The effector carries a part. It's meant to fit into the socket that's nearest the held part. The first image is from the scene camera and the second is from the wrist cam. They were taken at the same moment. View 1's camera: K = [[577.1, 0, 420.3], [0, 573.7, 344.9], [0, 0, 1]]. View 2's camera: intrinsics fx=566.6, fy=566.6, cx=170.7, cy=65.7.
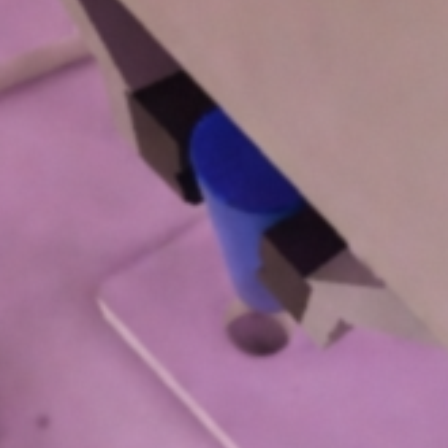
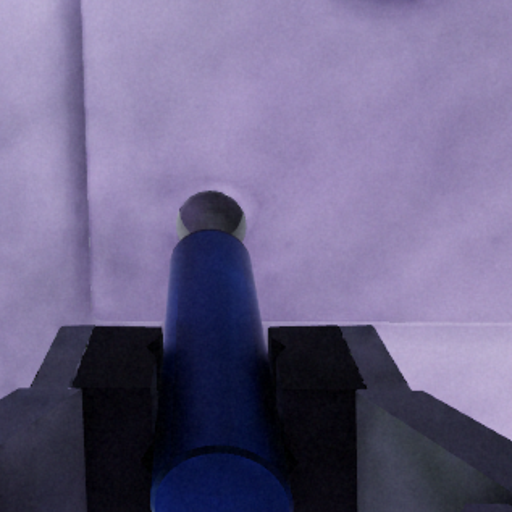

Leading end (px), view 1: [271, 276]
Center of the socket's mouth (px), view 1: [260, 323]
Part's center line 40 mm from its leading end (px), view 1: [260, 185]
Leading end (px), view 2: [210, 264]
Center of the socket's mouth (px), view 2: [211, 225]
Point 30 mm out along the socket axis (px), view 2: [211, 275]
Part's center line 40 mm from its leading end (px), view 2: [217, 438]
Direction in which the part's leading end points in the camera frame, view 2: [0.05, -0.21, 0.98]
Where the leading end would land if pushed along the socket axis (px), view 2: [210, 223]
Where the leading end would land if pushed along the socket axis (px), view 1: [261, 321]

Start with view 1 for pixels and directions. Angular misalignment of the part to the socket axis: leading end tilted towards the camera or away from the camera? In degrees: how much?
Away, 8.7 degrees

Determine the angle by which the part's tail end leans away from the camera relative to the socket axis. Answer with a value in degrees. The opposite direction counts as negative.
-8.7

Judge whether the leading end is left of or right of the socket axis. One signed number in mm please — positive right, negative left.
+0.2

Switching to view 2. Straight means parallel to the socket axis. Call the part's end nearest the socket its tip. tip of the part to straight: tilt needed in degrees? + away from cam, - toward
+10.3°
